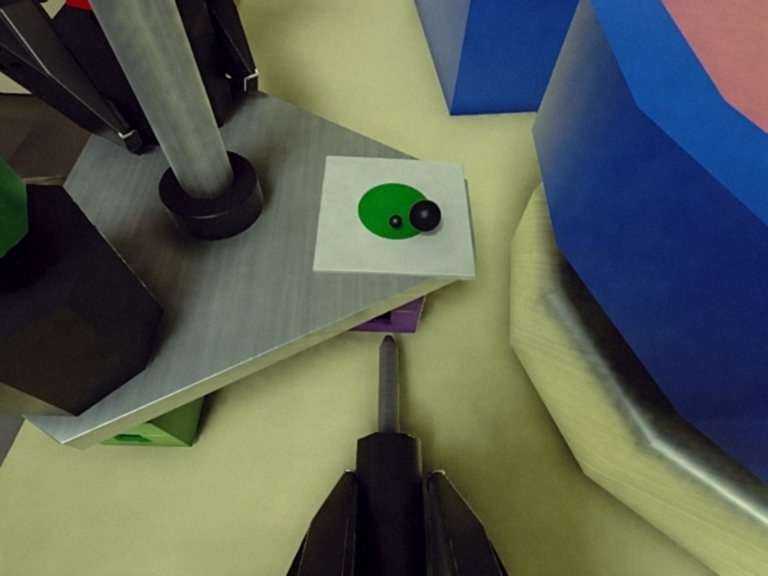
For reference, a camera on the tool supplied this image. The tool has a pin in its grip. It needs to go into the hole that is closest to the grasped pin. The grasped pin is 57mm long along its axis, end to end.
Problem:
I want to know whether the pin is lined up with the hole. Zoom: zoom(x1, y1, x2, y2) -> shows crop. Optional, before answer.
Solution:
zoom(300, 270, 500, 470)
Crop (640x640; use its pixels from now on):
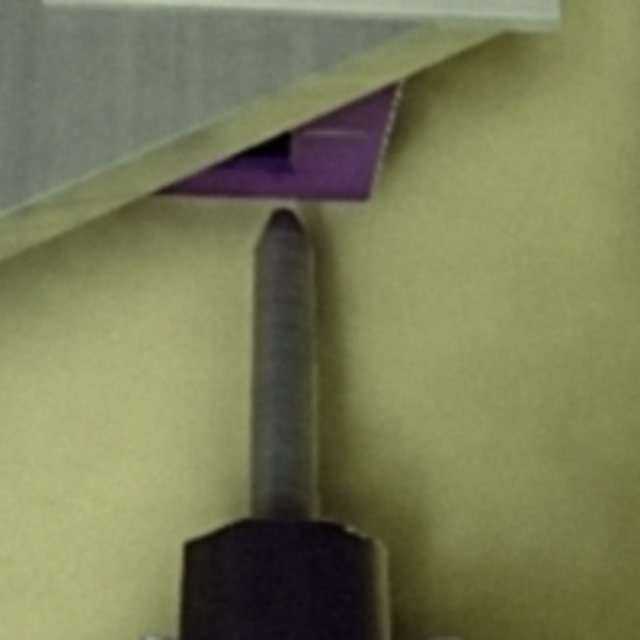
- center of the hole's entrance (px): [255, 147]
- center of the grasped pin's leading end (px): [283, 211]
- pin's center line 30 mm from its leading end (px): [282, 566]
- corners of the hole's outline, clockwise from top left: [219, 129], [292, 131], [289, 165], [219, 163]
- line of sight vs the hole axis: 63 deg
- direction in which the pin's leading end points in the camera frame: [0.01, -0.76, 0.66]
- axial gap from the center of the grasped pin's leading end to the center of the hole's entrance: 5.1 mm
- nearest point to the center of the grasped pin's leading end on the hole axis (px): [253, 202]
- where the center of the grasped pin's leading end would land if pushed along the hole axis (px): [284, 157]
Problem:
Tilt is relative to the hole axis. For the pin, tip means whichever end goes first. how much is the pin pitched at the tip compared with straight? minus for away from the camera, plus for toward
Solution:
-10°
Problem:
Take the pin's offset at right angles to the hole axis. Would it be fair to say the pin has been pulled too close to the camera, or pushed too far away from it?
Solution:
pushed
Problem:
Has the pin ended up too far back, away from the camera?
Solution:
Yes
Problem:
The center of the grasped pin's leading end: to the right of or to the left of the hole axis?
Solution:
right
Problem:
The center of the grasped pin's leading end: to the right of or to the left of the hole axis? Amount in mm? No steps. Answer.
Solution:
right, 2.5 mm
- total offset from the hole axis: 3.1 mm
